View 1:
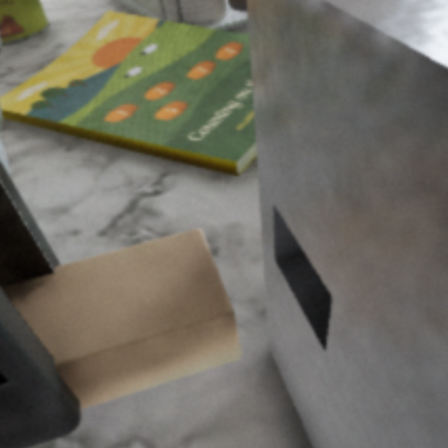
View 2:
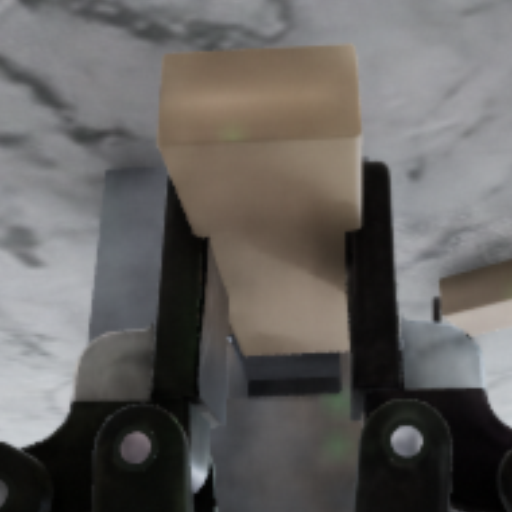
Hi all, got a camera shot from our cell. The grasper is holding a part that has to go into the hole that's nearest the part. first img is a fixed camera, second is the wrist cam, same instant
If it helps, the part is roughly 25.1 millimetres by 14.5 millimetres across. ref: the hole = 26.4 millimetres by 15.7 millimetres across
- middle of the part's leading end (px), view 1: [221, 290]
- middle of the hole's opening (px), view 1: [298, 274]
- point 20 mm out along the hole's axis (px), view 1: [196, 304]
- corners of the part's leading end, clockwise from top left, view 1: [201, 225], [235, 313], [243, 359], [211, 273]
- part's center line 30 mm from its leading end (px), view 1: [71, 334]
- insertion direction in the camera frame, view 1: [0.95, -0.28, 0.14]
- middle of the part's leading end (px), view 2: [301, 323]
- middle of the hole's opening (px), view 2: [283, 363]
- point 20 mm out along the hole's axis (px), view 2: [273, 331]
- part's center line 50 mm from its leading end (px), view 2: [278, 198]
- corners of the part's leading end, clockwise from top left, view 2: [243, 295], [357, 289], [361, 351], [242, 357]
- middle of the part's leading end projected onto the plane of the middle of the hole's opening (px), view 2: [305, 346]
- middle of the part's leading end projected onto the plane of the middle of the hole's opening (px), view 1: [287, 270]
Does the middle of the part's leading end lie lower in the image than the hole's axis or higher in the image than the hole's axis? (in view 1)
higher
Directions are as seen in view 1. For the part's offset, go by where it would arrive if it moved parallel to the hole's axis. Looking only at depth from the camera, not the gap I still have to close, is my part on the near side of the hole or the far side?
It's on the far side.
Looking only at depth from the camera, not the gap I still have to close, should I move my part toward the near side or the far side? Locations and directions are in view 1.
Toward the near side.
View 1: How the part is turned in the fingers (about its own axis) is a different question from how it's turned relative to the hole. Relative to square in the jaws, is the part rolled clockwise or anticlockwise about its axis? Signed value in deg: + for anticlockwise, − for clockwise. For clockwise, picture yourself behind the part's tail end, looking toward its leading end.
+2
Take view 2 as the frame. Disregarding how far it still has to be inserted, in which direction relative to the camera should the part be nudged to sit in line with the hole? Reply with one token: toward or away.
toward
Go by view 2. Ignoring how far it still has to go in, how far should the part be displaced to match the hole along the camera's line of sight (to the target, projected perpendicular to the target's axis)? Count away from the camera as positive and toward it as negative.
-2.7 mm
